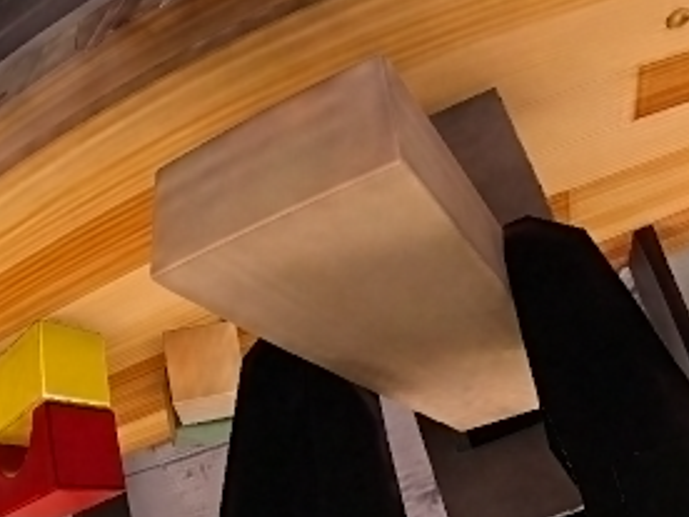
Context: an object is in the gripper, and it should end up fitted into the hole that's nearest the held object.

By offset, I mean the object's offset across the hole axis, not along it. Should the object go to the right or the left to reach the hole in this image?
The left
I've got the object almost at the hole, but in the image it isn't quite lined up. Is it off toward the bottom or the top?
top
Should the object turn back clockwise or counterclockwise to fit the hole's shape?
counterclockwise
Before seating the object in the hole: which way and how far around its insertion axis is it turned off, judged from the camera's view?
clockwise 4.9°
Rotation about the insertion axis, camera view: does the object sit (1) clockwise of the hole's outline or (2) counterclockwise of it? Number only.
1
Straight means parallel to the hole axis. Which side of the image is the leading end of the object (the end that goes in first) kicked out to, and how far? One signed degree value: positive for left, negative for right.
-4.4°
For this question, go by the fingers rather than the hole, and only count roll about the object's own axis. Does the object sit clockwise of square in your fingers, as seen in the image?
Yes
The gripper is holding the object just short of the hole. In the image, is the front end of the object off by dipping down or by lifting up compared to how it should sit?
down
